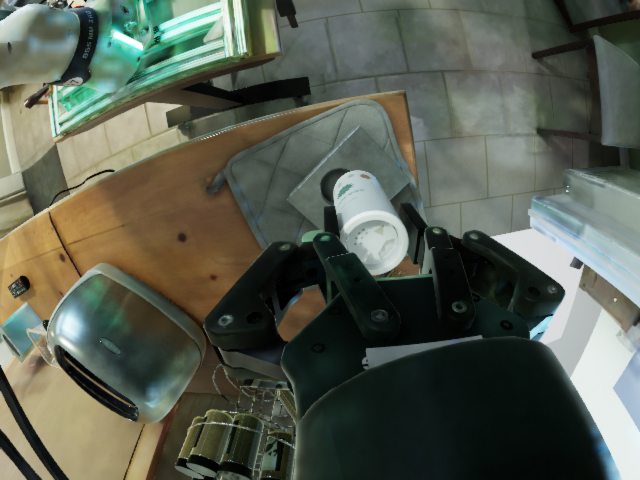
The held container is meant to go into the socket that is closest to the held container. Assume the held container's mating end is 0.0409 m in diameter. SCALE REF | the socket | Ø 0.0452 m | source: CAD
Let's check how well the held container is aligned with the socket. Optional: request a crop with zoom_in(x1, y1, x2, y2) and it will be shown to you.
zoom_in(280, 100, 450, 270)
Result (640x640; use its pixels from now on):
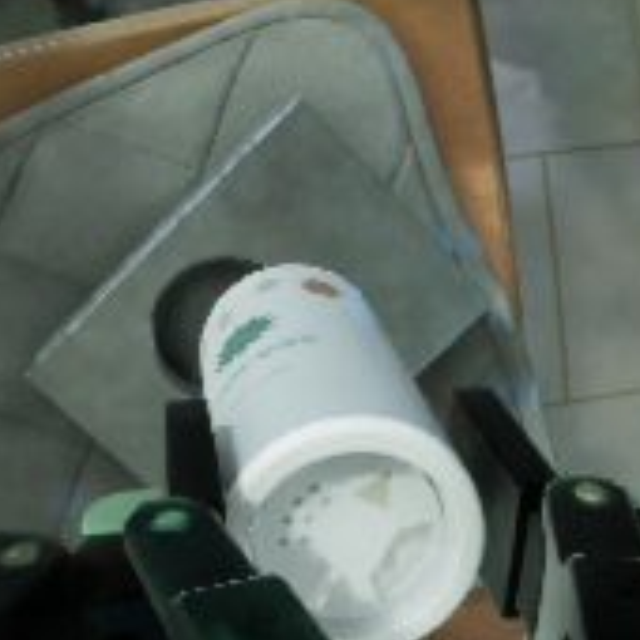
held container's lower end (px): (291, 351)
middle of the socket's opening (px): (226, 332)
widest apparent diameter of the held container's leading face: 180 px
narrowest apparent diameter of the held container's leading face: 168 px
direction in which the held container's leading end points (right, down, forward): [0.02, -0.49, 0.87]
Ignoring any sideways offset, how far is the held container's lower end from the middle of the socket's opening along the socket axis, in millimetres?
Hard to tell when looking along the axis: probably 54 to 86 mm. A side view would help.
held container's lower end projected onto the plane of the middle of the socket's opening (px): (268, 291)
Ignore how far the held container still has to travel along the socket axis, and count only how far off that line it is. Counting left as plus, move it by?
12 mm
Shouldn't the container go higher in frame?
No
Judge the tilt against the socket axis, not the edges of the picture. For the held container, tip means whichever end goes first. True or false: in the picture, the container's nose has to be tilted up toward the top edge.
False
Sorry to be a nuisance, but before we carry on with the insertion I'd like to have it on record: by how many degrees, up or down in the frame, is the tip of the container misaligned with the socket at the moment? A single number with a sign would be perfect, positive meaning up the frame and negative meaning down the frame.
+5.2°
